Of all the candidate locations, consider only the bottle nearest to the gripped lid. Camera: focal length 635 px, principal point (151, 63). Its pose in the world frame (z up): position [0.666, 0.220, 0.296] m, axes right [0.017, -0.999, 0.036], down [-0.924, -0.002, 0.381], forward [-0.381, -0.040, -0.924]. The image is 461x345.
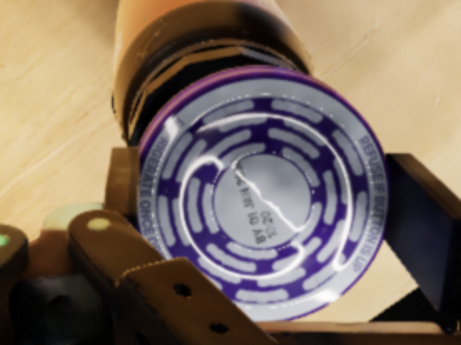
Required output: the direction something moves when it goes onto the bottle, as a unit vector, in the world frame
[0.00, 0.00, -1.00]
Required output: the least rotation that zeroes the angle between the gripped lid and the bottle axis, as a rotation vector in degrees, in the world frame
[1, -16, 0]
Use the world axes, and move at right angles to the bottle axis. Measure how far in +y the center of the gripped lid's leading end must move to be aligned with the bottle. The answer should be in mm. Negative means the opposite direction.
3.2
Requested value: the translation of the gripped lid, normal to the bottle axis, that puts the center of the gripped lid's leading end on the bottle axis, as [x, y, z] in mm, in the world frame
[-1.6, 3.2, 0.0]
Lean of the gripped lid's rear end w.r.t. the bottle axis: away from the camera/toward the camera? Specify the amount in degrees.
15 degrees toward
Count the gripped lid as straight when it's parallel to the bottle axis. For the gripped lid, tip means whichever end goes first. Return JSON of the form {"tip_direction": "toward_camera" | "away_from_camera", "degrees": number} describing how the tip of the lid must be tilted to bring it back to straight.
{"tip_direction": "toward_camera", "degrees": 15}
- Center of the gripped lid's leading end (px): (256, 191)
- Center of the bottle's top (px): (228, 146)
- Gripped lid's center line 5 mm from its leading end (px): (259, 197)
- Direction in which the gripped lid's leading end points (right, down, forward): [-0.02, -0.12, 0.99]
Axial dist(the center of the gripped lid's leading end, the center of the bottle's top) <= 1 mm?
No
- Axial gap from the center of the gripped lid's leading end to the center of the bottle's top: 26.4 mm
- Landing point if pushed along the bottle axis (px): (239, 141)
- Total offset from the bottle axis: 3.6 mm
